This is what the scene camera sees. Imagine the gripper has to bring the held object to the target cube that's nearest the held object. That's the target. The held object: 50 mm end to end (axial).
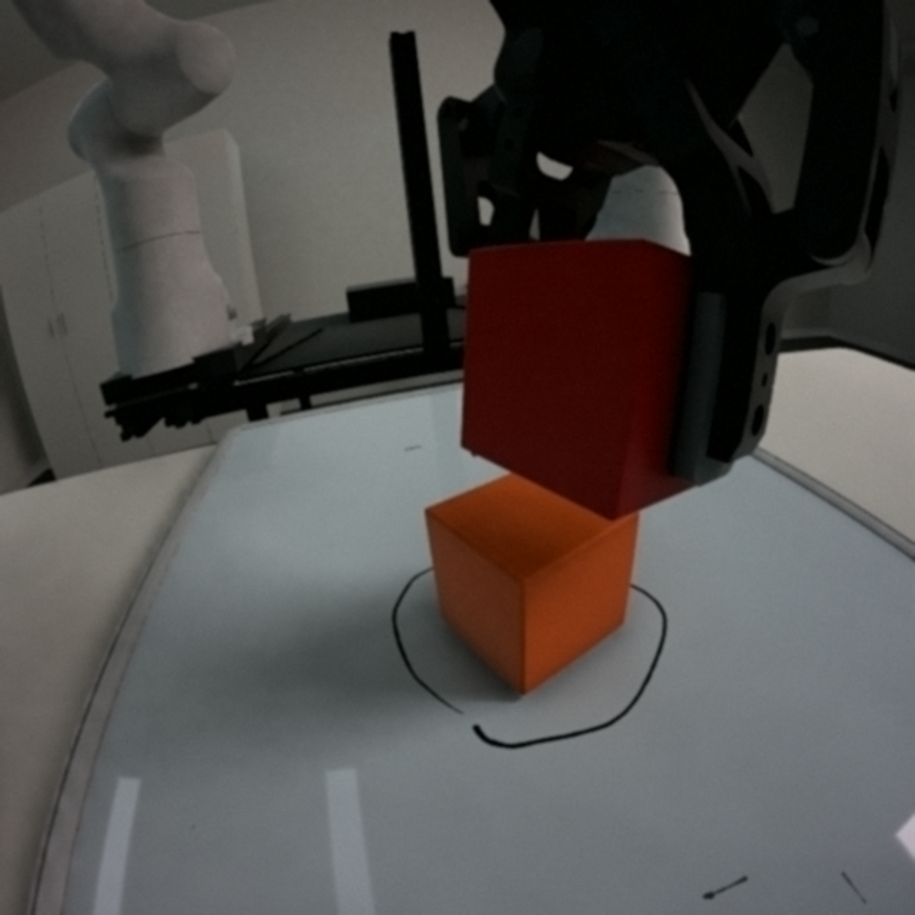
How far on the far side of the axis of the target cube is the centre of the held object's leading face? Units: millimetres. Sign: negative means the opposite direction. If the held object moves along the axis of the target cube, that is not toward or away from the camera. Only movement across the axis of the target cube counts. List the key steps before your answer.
Bottom at (596, 462), target cube at (530, 508)
Gap along the axis ≈ 25.1 mm
Pushed straight on, it lands at (592, 543)
Its miss has a component of 34.8 px closer to the camera
Scale that way ≈ 1.89 px/mm
Offset = 34.8 / 1.89 = 18.4 mm
Answer: -18.4

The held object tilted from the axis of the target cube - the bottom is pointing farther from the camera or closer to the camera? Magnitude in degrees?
closer, 8 deg

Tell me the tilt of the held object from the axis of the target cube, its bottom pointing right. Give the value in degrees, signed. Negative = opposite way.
-7

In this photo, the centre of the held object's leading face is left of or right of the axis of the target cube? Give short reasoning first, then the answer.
Bottom at (596, 462), target cube at (530, 508)
Gap along the axis ≈ 25.1 mm
Pushed straight on, it lands at (592, 543)
Its miss has a component of 62.0 px right
Scale that way ≈ 3.37 px/mm
Offset = 62.0 / 3.37 = 18.4 mm
Answer: right
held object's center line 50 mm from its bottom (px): (615, 258)
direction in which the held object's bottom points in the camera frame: [-0.04, 0.95, 0.32]
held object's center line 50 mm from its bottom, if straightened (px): (593, 256)
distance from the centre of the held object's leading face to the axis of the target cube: 26.0 mm
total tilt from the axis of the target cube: 10 deg
